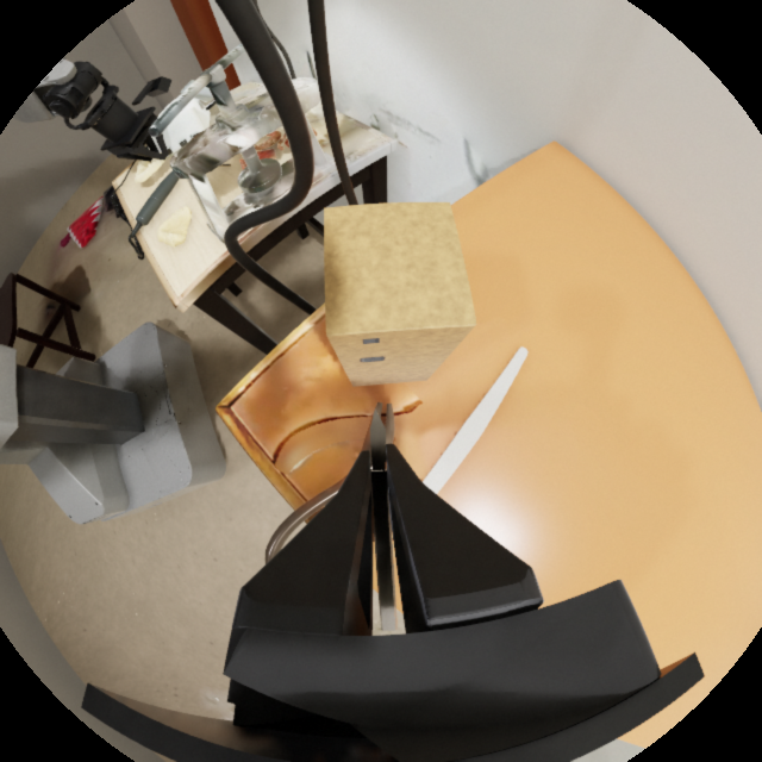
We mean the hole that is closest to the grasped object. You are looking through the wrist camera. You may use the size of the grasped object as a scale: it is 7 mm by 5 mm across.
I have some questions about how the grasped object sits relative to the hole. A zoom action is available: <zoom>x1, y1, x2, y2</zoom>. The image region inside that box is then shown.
<zoom>280, 330, 460, 510</zoom>
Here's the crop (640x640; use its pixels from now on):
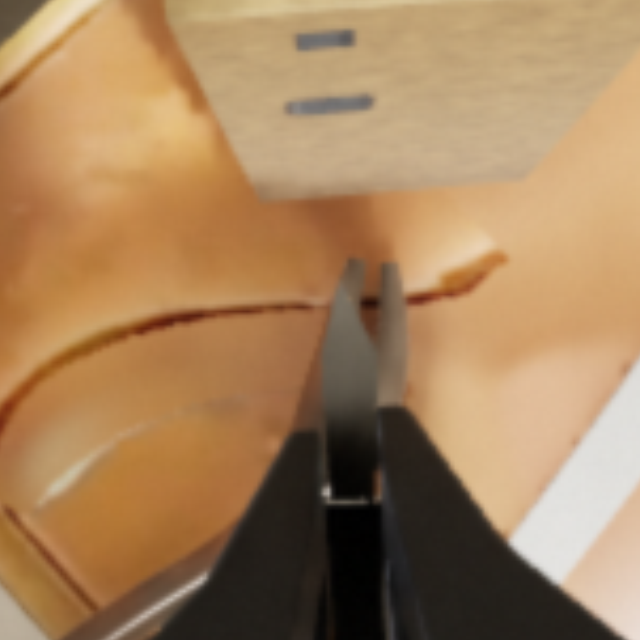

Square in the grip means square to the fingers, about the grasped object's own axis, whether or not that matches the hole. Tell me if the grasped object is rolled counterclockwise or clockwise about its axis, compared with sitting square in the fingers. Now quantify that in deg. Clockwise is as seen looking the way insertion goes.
Unclear from this view: somewhere between 22 deg clockwise and 9 deg counterclockwise. I'd look again from closer, or from another side.

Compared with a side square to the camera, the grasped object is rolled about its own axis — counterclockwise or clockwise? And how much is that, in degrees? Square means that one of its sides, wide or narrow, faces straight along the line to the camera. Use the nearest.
Hard to tell from this view: probably between 2 deg clockwise and 29 deg counterclockwise. A closer look or another angle would help.

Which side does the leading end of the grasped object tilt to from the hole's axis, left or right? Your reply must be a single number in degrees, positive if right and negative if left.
1

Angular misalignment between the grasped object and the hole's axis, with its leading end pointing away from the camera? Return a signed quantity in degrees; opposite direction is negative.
-2

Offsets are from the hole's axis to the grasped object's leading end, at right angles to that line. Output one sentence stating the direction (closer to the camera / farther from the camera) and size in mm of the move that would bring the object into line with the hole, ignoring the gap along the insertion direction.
Move it 6.1 mm closer to the camera.

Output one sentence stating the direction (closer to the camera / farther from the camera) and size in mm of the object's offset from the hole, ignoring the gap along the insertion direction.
The object is 6.1 mm farther from the camera.

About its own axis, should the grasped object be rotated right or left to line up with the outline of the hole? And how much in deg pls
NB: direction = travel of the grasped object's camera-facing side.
Can't tell exactly from this view: probably between 4 deg left and 27 deg right. A closer look or another angle would help.
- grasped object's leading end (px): (340, 279)
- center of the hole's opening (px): (330, 105)
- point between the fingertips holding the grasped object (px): (351, 463)
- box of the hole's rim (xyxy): [290, 95, 369, 115]
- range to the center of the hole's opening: 11.7 cm
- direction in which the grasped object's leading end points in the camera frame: [-0.06, -0.99, 0.14]
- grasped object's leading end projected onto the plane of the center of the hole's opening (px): (327, 119)
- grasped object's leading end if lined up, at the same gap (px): (343, 274)
